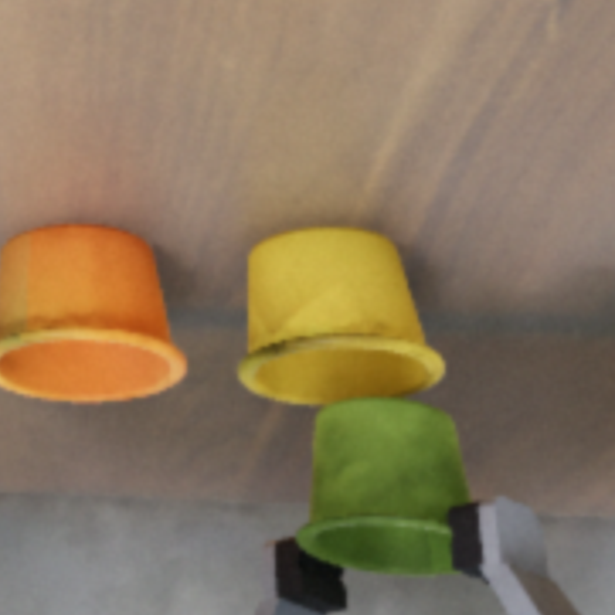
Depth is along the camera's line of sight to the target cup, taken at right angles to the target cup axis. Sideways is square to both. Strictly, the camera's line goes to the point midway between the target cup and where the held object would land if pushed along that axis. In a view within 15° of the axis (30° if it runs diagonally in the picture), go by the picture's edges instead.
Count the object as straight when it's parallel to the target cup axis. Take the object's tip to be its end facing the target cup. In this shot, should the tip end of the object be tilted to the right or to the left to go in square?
It should be tilted to the left.
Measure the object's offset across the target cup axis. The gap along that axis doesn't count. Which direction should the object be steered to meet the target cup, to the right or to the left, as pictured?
It should be steered to the left.
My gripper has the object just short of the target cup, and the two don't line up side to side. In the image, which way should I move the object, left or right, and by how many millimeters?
Left, 10.0 mm
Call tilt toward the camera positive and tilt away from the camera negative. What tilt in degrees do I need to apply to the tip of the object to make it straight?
+3°
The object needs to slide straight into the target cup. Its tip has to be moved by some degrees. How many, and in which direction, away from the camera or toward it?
3 degrees, toward the camera.
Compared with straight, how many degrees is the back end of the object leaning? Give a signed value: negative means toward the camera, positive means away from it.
-3°
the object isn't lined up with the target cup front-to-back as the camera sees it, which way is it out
back, away from the camera
